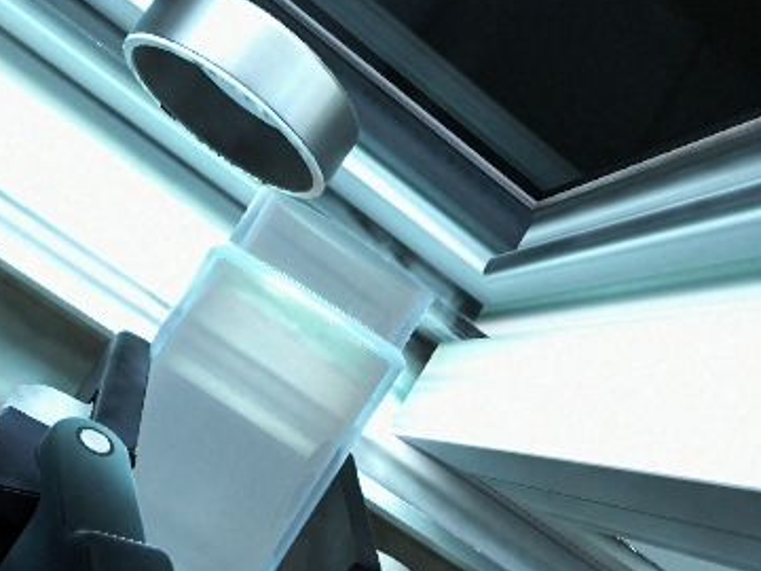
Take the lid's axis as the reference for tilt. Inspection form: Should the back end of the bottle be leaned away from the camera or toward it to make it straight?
The back end should be leaned 8° toward the camera.
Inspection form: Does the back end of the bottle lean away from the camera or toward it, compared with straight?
The back end leans 8° away from the camera.
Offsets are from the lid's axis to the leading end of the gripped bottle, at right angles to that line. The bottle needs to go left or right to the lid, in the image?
Left
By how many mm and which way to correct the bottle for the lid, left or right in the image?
31 mm left
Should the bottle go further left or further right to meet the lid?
left
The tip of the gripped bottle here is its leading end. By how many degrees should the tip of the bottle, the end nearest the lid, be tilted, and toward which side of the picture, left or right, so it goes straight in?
3° to the right
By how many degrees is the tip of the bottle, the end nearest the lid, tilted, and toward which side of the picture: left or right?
3° to the left
